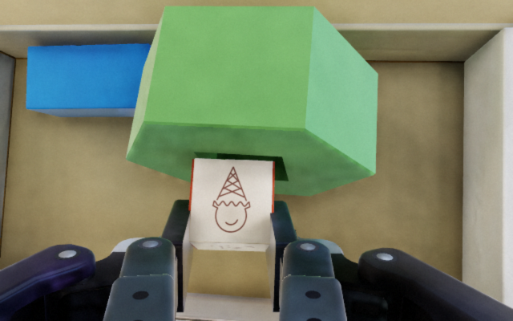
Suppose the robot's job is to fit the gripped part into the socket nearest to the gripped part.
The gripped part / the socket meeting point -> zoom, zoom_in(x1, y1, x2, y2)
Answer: zoom_in(90, 80, 310, 300)
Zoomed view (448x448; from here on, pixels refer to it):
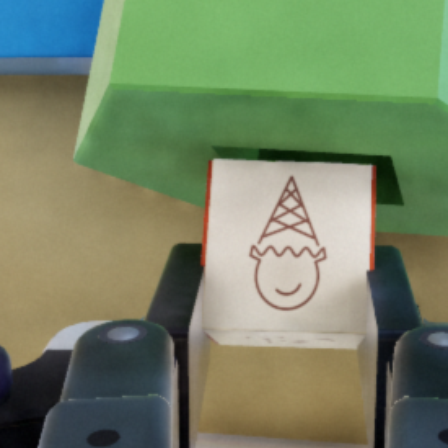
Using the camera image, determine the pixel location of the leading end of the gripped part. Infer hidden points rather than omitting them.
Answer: (294, 183)
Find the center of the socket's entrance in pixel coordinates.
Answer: (314, 178)
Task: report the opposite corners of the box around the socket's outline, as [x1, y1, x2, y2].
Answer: [210, 145, 404, 205]
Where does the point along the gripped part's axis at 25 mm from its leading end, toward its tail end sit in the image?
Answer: (288, 324)
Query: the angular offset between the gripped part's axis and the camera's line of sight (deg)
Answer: 75°
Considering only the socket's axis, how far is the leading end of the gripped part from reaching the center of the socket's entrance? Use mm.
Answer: 1.4 mm
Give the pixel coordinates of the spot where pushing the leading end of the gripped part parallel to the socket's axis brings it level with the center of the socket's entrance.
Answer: (295, 176)
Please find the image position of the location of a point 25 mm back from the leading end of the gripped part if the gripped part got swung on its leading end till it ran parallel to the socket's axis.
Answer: (278, 323)
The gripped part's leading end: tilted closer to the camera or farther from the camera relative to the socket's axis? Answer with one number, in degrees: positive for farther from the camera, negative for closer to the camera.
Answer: 0
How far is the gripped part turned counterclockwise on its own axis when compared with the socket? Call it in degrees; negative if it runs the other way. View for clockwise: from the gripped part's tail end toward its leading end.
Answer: -9
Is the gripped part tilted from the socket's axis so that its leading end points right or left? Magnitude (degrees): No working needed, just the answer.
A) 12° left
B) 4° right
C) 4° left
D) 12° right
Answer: C
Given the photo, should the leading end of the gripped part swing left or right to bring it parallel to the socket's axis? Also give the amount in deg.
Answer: Right, 4°
